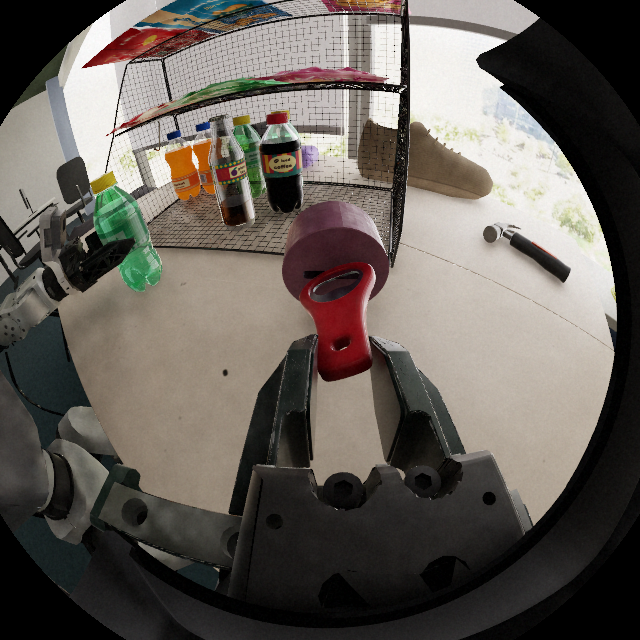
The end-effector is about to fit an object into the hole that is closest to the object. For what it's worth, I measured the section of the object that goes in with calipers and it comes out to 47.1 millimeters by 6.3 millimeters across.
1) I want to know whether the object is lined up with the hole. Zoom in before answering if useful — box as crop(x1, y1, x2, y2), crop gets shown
crop(220, 190, 520, 490)
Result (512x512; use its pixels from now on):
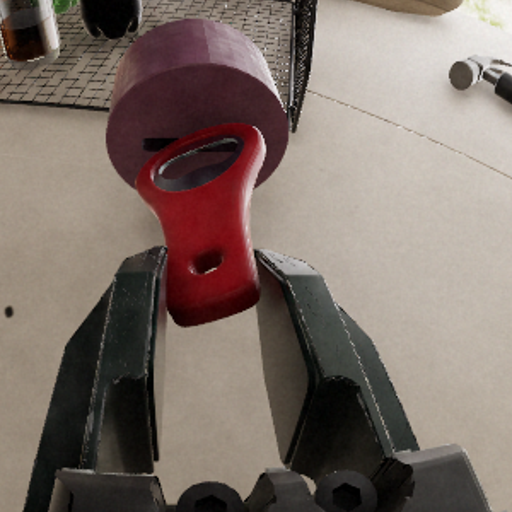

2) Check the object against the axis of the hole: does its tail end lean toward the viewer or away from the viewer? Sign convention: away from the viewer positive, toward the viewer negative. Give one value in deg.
-17

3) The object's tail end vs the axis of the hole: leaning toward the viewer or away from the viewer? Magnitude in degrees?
17° toward

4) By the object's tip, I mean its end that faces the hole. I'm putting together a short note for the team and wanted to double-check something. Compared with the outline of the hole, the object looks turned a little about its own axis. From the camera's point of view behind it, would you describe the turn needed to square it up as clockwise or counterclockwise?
Clockwise

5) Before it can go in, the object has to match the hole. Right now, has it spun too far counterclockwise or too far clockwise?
counterclockwise

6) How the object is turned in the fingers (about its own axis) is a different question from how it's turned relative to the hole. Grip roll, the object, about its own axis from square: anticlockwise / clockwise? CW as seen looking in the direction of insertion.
anticlockwise

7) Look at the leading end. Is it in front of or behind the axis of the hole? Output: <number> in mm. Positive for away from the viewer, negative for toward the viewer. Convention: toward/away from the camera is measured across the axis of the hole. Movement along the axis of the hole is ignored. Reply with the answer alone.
-10.6
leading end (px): [196, 136]
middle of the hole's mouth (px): [198, 144]
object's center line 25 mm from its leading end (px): [199, 163]
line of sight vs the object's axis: 21°
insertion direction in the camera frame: [-0.02, -0.75, 0.66]
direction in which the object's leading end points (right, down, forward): [0.01, -0.54, 0.84]
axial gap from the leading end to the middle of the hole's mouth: 7.7 mm
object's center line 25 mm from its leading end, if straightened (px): [200, 180]
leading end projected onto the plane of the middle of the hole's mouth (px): [194, 125]
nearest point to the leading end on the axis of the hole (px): [199, 156]
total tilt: 17°
